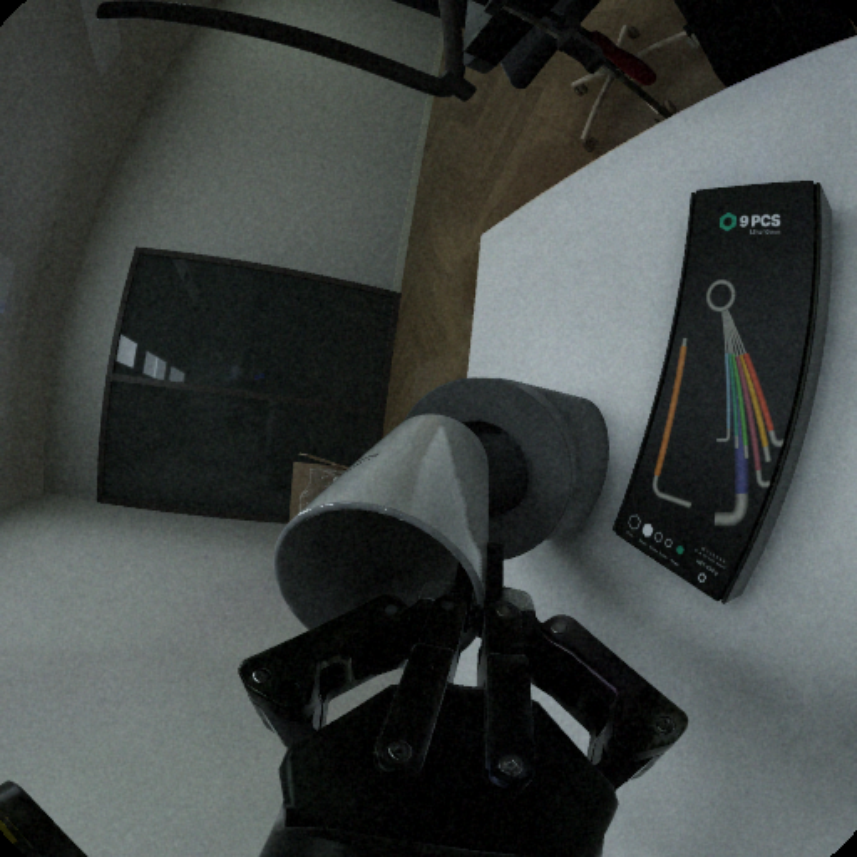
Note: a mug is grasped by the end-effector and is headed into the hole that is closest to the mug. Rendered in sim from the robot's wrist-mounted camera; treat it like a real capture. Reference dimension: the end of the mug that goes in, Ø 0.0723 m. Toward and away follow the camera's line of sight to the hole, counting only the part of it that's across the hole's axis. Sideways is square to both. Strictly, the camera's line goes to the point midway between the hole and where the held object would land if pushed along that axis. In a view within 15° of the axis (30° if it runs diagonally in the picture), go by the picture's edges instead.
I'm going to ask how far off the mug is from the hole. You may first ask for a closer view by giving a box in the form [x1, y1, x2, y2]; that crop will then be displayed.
[180, 280, 630, 730]
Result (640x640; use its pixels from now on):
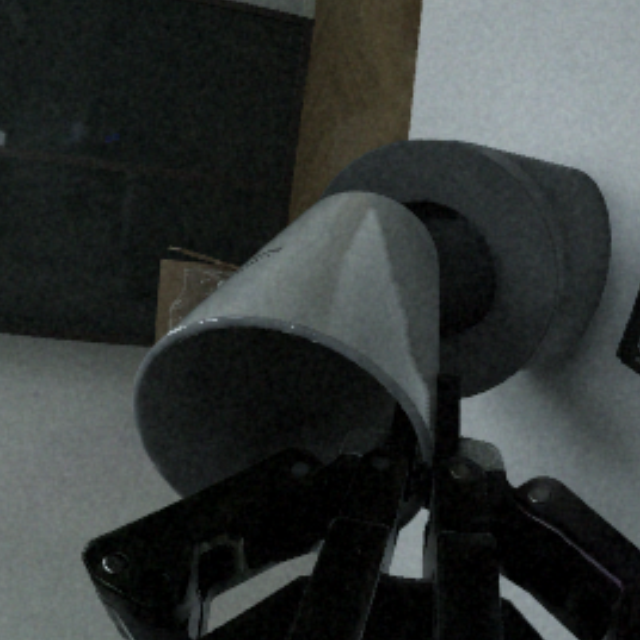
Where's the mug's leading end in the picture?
(361, 265)
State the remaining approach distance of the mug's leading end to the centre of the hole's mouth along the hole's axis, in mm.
Hard to tell from this far: about 12 to 41 mm. A closer look would help.
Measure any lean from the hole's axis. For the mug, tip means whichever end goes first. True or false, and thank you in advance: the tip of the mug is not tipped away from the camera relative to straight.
False
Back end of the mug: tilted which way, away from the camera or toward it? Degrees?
Toward the camera, 5°
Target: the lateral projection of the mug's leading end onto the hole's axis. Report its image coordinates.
(403, 288)
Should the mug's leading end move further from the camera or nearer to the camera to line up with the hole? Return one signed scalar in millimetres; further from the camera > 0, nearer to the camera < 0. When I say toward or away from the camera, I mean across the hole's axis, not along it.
-12.6
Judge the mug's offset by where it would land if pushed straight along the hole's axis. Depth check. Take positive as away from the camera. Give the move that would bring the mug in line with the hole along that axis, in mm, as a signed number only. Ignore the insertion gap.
-12.6
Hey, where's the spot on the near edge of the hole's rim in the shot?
(485, 240)
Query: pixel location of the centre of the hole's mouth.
(421, 276)
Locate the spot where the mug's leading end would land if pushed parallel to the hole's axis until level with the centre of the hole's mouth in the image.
(381, 255)
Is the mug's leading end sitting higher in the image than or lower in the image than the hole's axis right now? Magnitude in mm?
18.3 mm higher
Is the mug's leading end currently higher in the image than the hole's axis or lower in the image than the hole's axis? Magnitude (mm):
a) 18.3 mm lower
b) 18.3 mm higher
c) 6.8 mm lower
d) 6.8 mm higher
b
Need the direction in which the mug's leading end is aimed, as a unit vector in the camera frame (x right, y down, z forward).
[0.19, -0.32, 0.93]
